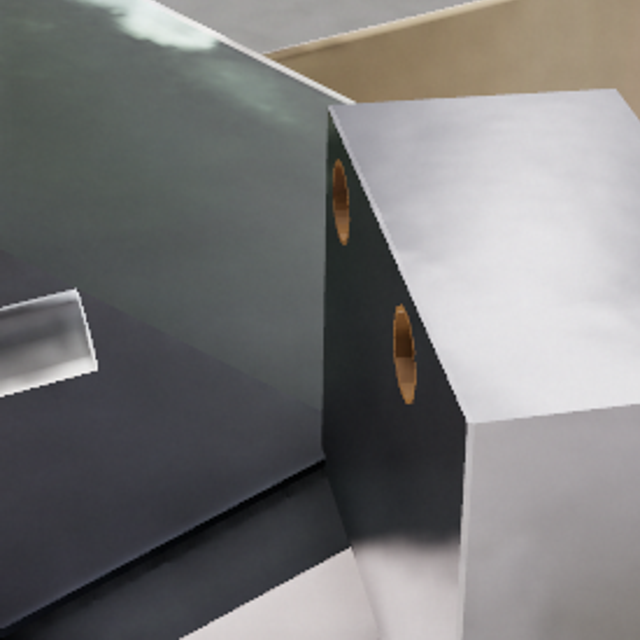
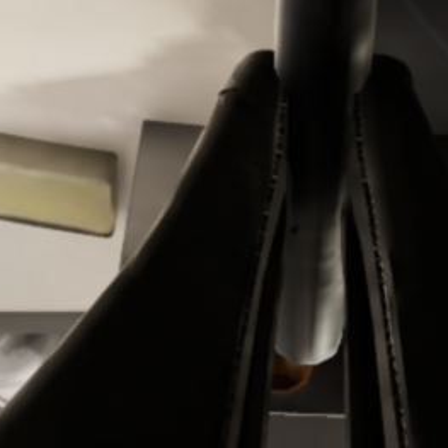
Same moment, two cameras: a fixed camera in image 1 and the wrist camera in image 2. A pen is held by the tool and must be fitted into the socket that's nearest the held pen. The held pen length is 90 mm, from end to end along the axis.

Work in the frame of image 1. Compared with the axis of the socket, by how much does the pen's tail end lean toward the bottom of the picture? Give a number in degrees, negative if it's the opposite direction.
10
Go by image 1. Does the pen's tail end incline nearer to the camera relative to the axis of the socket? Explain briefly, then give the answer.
If it were straight, the pen would be seen about 87° from end-on
It's seen about 92° from end-on
Its tail end leans 92 - 87 = 5° further from the camera, so its leading end points nearer to the camera
Final answer: No
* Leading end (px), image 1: (86, 329)
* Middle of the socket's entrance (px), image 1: (404, 354)
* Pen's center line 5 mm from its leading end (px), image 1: (41, 341)
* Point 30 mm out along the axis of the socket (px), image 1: (142, 382)
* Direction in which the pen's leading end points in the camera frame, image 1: [0.93, -0.24, 0.29]
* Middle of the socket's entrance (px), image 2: (277, 363)
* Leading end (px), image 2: (306, 336)
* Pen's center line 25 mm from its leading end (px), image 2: (312, 244)
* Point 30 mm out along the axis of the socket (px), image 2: (279, 313)
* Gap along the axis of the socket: 35.4 mm
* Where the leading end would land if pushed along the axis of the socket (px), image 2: (299, 391)
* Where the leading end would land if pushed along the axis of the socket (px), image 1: (398, 299)
